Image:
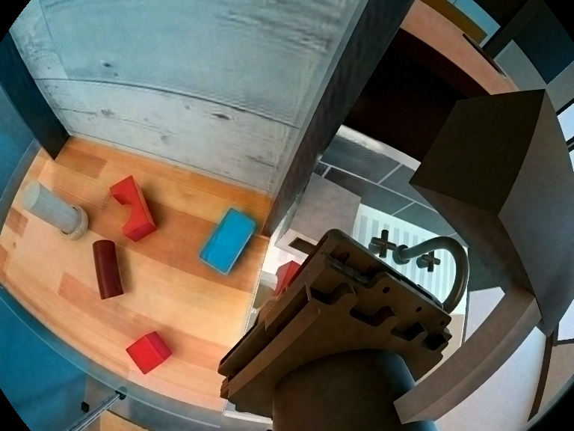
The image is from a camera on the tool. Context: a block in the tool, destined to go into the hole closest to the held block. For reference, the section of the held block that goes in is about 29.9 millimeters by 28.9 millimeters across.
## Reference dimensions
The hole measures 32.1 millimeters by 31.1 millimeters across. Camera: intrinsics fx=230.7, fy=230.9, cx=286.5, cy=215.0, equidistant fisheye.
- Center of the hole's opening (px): (309, 249)
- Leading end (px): (299, 271)
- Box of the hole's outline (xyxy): [289, 238, 331, 259]
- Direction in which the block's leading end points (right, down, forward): [0.36, -0.76, 0.54]
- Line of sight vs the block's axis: 69°
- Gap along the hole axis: 22 mm
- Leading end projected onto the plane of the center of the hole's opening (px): (307, 248)
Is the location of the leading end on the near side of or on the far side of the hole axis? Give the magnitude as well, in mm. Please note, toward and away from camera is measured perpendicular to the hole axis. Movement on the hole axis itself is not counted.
Hard to tell from this view: somewhere between 5 mm to the near side and 8 mm to the far side. I'd look again from closer, or from another side.
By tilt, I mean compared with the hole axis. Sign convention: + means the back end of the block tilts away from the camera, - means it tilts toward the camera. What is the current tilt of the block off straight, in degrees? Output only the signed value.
-9
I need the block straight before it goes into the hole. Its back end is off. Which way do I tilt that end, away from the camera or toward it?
Away from the camera.
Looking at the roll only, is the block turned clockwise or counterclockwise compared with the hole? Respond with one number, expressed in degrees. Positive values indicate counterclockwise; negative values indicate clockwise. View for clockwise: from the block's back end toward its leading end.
-9
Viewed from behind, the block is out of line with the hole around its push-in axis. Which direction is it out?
Clockwise
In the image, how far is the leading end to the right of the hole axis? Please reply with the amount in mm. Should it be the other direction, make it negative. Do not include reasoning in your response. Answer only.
-2
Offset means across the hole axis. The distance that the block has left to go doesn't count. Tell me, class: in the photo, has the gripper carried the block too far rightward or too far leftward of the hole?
It has carried it too far leftward.
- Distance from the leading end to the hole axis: 2 mm
